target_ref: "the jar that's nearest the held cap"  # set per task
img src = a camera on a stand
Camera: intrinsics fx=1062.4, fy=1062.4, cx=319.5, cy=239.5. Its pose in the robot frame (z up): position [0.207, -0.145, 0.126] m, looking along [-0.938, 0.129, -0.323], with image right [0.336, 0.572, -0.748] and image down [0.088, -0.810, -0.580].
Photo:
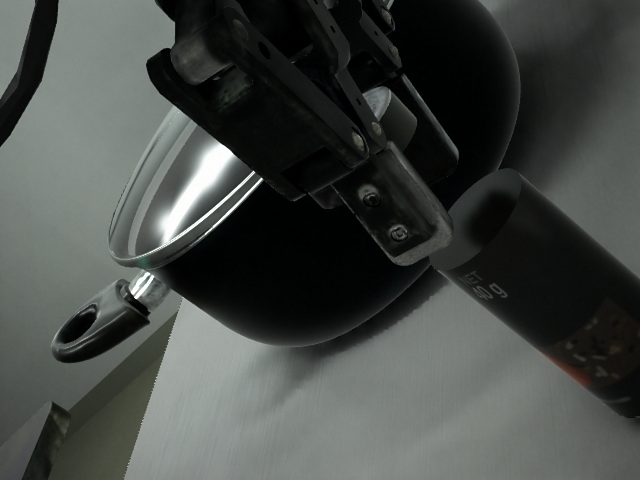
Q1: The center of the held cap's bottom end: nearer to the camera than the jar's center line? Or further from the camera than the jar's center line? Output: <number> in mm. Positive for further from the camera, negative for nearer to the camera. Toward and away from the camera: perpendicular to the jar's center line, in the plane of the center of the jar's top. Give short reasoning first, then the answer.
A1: Leading end at [367, 161], jar at [473, 218]
Gap along the axis ≈ 37.6 mm
Pushed straight on, it lands at [452, 231]
Its miss has a component of 8.0 px further from the camera
Scale that way ≈ 1.29 px/mm
Offset = 8.0 / 1.29 = 6.2 mm
So: 6.2
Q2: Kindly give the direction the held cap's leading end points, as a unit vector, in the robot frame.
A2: [-0.01, -0.11, -0.99]
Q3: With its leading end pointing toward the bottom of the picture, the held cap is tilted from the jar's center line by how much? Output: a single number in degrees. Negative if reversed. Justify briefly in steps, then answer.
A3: Leading end at [367, 161]
10 mm back along its center line: [346, 139]
If it were straight, that would be at [343, 141]
The difference has a component of 3.6 px toward the top of the picture
At about 3.24 px/mm, that's 3.6 / 3.24 = 1.1 mm
Its back end leans asin(1.1 / 10) = 6° that way, so its leading end points toward the bottom of the picture
So: 6
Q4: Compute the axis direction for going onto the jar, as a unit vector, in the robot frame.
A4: [0.00, 0.00, -1.00]
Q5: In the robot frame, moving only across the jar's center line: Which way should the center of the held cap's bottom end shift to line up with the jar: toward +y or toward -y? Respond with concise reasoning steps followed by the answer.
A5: Move toward the bottom of the picture ≈ -7.4 mm, along [-0.24, -0.97, 0.00]
Move further from the camera ≈ -6.2 mm, along [-0.97, 0.24, 0.00]
y: -7.4 × -0.97 + -6.2 × 0.24 = 5.7 mm
So: +y
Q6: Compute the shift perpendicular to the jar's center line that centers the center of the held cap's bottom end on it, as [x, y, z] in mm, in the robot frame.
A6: [7.8, 5.8, 0.0]
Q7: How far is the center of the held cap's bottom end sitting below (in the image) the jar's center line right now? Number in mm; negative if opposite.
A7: 7.4
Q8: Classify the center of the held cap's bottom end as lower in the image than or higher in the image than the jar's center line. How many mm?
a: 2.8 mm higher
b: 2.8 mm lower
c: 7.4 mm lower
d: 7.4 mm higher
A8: c
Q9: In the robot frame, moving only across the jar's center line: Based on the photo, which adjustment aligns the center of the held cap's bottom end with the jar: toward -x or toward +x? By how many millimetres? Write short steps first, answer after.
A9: Move toward the bottom of the picture ≈ -7.4 mm, along [-0.24, -0.97, 0.00]
Move further from the camera ≈ -6.2 mm, along [-0.97, 0.24, 0.00]
x: -7.4 × -0.24 + -6.2 × -0.97 = 7.8 mm
So: 7.8 mm +x
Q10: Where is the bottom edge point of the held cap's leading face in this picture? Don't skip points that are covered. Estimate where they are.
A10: [321, 206]
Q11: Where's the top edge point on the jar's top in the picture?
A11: [515, 169]
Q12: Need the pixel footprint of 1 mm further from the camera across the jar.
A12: 1.3
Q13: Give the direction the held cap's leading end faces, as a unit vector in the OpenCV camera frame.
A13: [0.68, 0.66, 0.32]
